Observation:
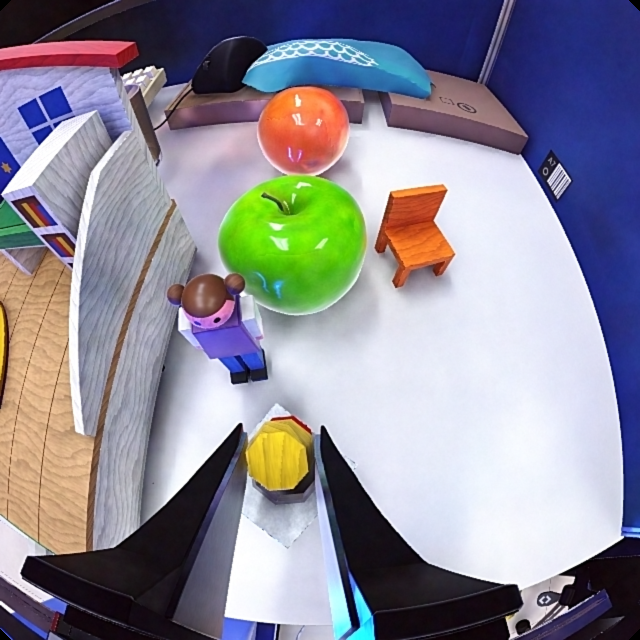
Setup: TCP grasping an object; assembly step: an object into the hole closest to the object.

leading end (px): (286,441)
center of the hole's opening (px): (285,470)
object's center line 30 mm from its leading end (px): (279,456)
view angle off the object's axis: 11°
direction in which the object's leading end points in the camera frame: [-0.03, 0.22, 0.98]
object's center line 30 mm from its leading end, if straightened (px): (279,438)
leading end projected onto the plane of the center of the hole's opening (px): (287,441)
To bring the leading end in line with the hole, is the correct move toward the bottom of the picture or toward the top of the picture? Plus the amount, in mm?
down, 13 mm
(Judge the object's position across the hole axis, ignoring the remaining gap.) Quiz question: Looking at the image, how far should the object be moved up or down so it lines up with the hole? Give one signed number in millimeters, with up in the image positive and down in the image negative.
-13 mm
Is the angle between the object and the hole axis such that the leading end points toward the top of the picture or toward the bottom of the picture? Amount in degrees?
up, 12°
